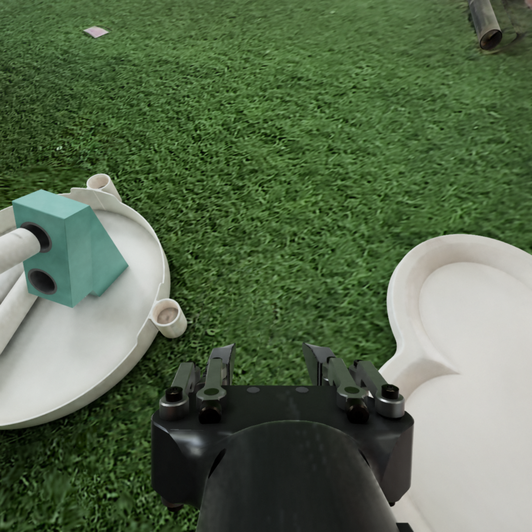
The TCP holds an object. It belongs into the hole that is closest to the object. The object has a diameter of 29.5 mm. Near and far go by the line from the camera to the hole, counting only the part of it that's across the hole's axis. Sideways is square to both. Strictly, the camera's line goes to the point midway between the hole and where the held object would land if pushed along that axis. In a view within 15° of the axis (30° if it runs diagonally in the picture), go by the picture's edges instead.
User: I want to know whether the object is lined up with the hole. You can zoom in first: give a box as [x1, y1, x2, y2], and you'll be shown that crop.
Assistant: [0, 170, 100, 270]
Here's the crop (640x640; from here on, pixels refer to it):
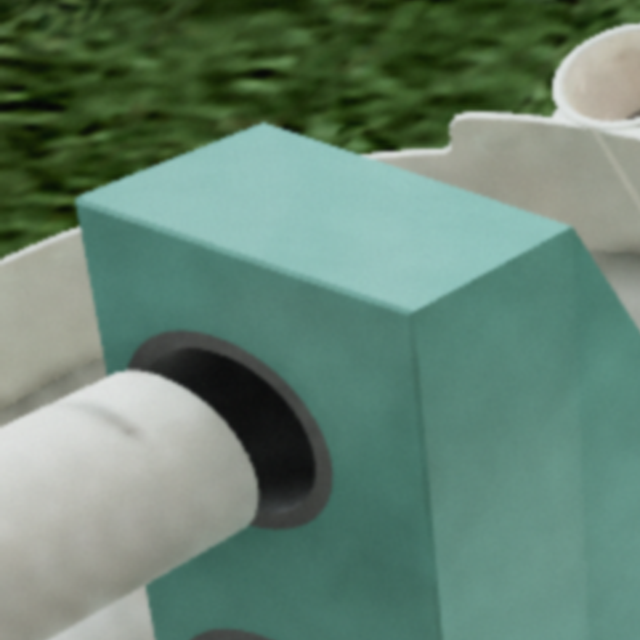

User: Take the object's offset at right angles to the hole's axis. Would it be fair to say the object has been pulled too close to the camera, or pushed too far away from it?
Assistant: pushed

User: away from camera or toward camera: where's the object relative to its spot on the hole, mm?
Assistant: away from camera, 1.9 mm

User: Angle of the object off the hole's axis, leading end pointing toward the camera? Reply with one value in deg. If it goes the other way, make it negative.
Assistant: 3

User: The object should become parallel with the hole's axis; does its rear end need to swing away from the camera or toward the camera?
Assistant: Toward
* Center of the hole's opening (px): (229, 432)
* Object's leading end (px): (178, 453)
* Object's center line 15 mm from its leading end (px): (96, 496)
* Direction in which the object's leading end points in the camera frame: [0.24, -0.51, 0.83]
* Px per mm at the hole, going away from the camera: 4.2
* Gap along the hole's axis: 8.2 mm
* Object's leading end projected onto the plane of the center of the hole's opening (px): (218, 431)
